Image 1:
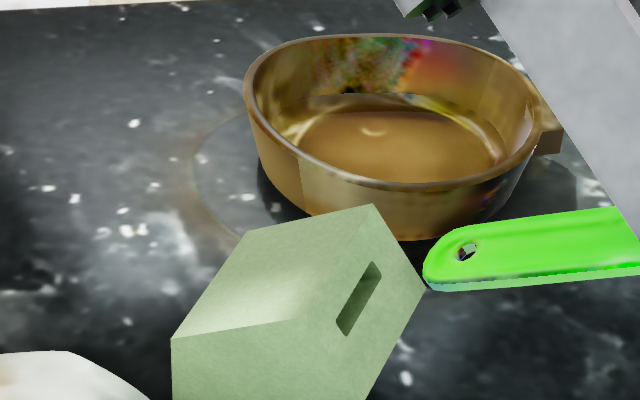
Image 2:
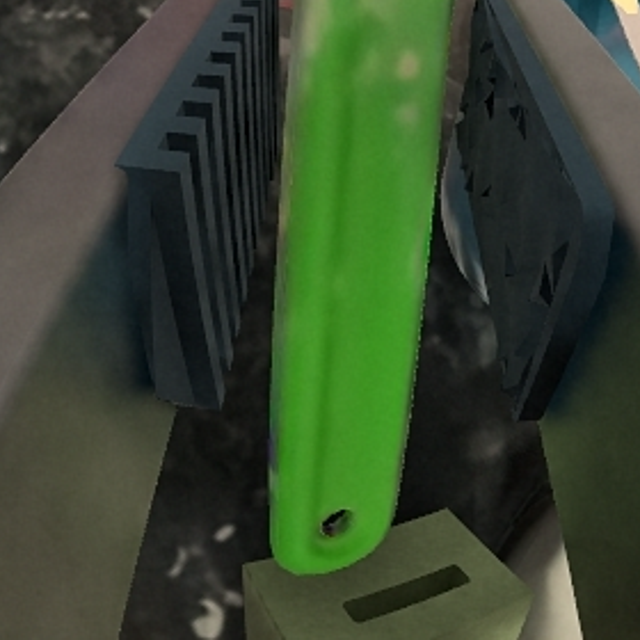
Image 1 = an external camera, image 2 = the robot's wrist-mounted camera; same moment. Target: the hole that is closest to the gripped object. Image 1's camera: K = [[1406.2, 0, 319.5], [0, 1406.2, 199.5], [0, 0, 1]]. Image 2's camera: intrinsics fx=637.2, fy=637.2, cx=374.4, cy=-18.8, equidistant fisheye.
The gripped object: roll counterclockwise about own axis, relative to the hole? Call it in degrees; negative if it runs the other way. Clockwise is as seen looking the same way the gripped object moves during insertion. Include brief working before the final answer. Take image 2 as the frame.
Across its leading end, its midline runs from (297, 575) to (365, 553)
Matched to the hole, that would run from (295, 573) to (366, 555)
So it's rolled about 5° counterclockwise
Answer: 5

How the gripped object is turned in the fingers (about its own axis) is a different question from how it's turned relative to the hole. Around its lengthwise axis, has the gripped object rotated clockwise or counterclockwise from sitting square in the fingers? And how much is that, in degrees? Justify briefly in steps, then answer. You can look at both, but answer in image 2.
Across its leading end, its midline runs from (297, 575) to (365, 553)
Square in the fingers, that would run from (292, 561) to (371, 567)
So it's rolled about 33° counterclockwise
Answer: 33 degrees counterclockwise

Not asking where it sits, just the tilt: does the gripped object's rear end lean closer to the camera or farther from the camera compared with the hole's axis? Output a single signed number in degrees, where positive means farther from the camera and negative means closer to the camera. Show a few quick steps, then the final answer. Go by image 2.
Leading end at (332, 564)
50 mm back along its center line: (355, 290)
If it were straight, that would be at (354, 300)
The difference has a component of 10.9 px farther from the camera
At about 3.65 px/mm, that's 10.9 / 3.65 = 3.0 mm
Its rear end leans asin(3.0 / 50) = 3° that way, so its leading end points closer to the camera
Answer: 3

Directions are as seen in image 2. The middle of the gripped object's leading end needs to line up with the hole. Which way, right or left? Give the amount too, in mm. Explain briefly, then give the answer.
Leading end at (332, 564), hole at (408, 593)
Gap along the axis ≈ 12.6 mm
Pushed straight in, it lands at (328, 607)
Its miss has a component of 77.3 px left
Scale that way ≈ 6.16 px/mm
Offset = 77.3 / 6.16 = 12.5 mm
Answer: 12.5 mm right

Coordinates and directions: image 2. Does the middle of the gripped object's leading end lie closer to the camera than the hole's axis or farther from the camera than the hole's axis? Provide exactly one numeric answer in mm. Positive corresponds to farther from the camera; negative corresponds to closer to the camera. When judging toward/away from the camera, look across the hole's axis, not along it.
-5.2

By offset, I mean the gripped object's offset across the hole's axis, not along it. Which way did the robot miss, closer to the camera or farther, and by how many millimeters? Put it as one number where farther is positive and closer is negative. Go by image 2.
-5.2 mm
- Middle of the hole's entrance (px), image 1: (359, 298)
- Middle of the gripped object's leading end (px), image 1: (427, 261)
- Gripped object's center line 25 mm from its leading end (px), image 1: (518, 251)
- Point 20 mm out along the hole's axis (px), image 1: (428, 286)
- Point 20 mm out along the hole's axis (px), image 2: (422, 522)
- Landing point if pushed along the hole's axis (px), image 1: (385, 269)

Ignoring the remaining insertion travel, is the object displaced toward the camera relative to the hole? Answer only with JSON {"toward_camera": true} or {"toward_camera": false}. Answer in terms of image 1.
{"toward_camera": false}

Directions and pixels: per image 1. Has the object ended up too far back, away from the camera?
Yes
